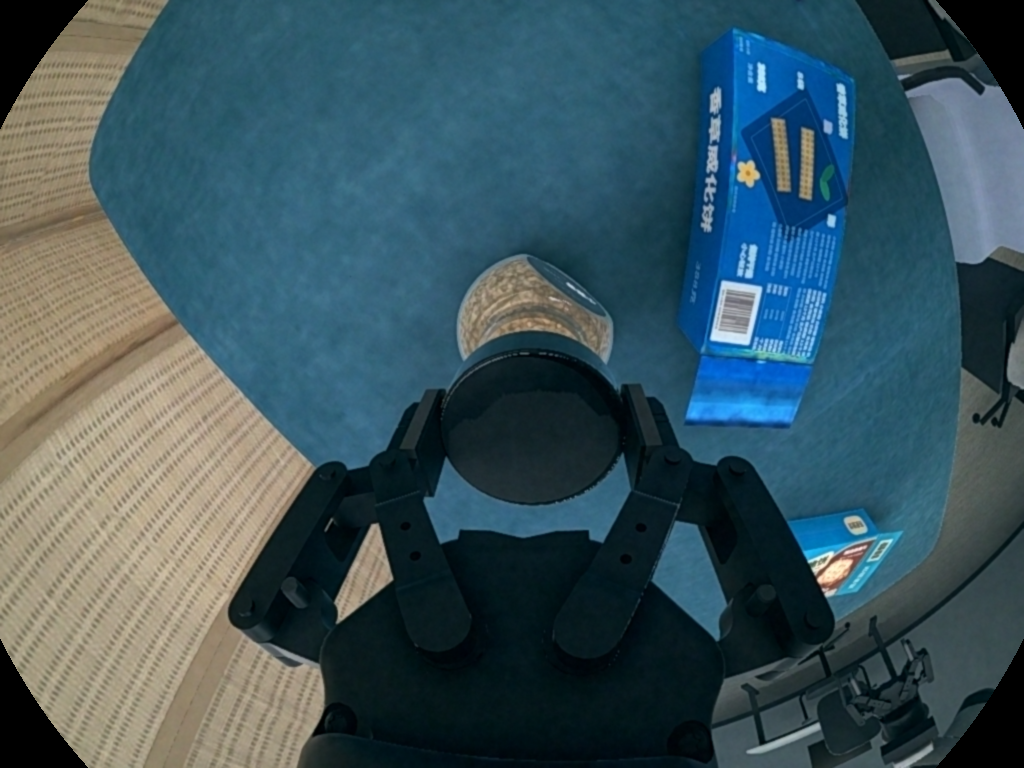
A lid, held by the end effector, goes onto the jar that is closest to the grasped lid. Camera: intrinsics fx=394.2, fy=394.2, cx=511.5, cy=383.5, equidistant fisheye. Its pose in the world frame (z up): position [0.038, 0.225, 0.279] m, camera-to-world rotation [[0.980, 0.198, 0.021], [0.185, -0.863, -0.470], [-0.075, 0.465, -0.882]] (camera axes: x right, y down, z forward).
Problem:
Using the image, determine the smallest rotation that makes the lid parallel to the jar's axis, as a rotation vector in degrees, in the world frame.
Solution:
[1, 0, 0]
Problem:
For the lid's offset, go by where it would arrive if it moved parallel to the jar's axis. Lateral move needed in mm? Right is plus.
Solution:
-1.7 mm
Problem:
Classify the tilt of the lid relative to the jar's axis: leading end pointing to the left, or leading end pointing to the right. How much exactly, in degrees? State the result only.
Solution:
0.2° right
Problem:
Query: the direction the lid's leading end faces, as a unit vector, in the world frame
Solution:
[0.01, -0.01, -1.00]
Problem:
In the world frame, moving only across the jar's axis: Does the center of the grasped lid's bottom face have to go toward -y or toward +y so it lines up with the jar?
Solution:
-y
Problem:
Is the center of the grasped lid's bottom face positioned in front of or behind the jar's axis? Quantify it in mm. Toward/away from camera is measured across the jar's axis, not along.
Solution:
7.1 mm in front
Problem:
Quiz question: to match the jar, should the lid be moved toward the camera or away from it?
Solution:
Away from it
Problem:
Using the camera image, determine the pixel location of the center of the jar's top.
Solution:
(532, 369)
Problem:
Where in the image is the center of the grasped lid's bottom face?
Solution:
(534, 411)
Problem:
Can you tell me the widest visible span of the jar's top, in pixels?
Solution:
119
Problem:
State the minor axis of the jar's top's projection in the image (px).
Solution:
106
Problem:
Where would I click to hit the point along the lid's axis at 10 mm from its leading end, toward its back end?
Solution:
(533, 425)
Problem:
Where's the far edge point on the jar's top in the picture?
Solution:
(529, 420)
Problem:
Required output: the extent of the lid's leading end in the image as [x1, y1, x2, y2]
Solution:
[449, 329, 619, 476]
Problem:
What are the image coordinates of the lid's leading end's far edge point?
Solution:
(529, 476)
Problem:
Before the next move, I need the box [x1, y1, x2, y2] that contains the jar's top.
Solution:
[474, 312, 592, 419]
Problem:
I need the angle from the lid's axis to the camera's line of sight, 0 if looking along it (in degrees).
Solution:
31.0
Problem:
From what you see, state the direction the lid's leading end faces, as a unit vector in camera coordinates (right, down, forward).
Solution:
[0.08, -0.45, 0.89]
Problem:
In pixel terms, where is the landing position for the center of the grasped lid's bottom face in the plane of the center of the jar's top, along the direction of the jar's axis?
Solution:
(536, 356)
